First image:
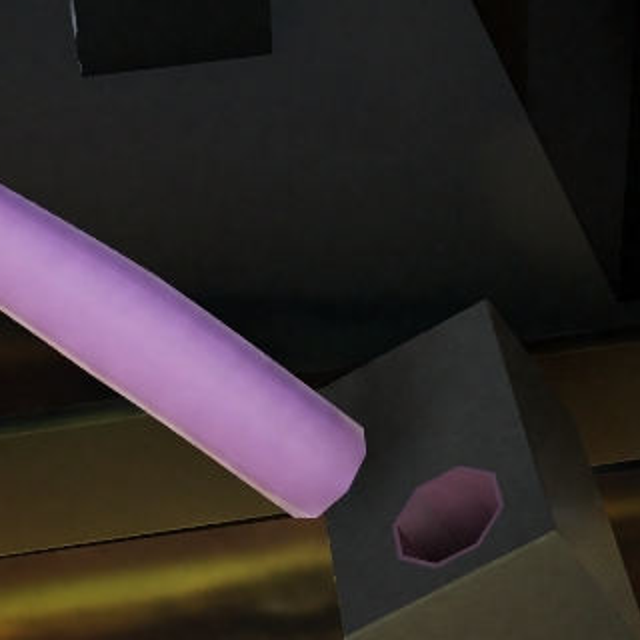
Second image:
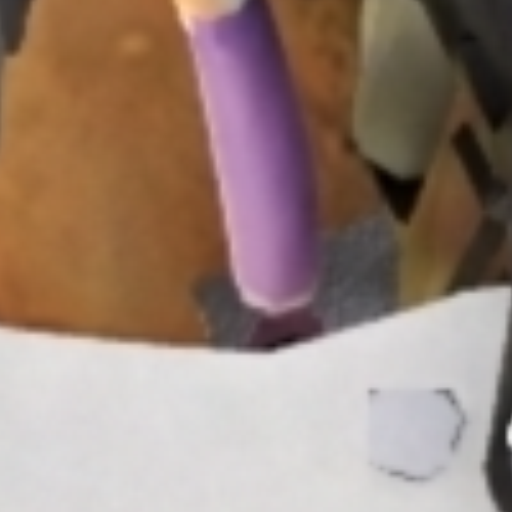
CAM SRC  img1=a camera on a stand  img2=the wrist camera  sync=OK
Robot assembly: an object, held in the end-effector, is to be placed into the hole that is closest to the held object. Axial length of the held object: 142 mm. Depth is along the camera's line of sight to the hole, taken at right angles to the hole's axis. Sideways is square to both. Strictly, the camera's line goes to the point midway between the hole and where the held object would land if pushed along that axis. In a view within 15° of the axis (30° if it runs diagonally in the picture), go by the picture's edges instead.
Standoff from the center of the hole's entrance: 12 mm
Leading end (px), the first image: (329, 473)
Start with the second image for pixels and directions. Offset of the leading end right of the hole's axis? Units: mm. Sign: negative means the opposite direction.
-1
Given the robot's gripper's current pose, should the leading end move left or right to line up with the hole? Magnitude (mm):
Right, 1 mm
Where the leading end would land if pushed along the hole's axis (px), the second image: (281, 297)
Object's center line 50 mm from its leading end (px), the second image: (255, 68)
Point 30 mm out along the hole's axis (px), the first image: (311, 347)
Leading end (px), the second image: (279, 276)
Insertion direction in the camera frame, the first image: [0.55, 0.70, 0.46]
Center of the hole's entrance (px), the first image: (447, 515)
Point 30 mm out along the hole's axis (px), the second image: (283, 301)
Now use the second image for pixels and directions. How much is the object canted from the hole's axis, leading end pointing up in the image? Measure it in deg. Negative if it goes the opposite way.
-15
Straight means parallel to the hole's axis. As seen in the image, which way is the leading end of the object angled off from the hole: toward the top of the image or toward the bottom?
bottom
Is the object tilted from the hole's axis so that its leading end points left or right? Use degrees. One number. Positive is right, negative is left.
1
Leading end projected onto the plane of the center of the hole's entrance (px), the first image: (382, 536)
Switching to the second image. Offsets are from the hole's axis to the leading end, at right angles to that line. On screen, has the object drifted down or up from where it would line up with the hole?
Up
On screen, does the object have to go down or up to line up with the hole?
Down
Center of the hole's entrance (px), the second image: (289, 349)
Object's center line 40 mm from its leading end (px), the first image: (62, 276)
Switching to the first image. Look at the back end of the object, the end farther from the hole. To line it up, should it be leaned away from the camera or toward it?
Toward it
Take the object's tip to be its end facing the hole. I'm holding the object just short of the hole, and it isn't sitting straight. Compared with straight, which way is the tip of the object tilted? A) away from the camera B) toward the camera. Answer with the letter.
B
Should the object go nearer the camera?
Yes
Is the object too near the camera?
No
